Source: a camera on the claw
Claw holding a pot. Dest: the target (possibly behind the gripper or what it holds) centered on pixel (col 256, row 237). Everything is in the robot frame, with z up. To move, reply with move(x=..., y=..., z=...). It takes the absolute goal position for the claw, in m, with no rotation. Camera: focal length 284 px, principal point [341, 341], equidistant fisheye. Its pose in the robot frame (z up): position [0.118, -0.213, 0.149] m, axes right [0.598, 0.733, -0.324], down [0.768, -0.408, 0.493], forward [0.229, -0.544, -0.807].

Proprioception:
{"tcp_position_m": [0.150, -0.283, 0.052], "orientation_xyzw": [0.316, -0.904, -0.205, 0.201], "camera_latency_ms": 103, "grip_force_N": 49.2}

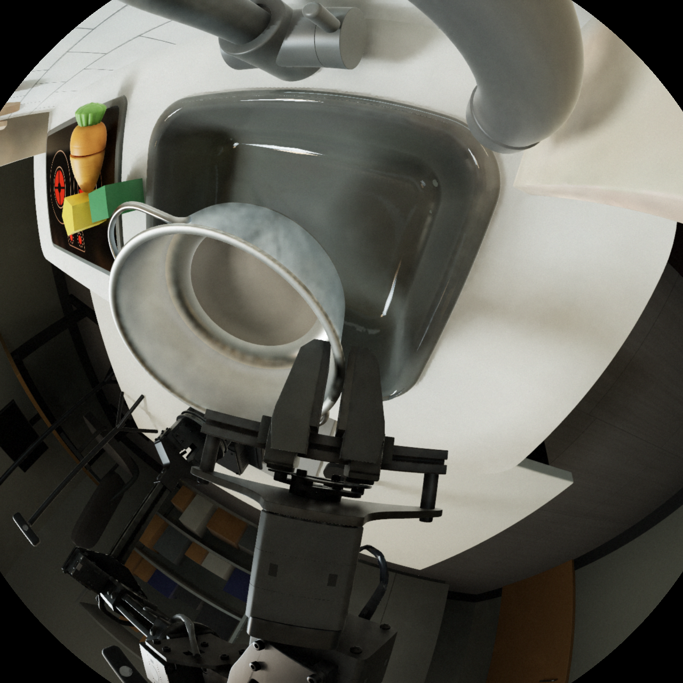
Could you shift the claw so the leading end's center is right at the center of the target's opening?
move(x=0.124, y=-0.270, z=0.032)
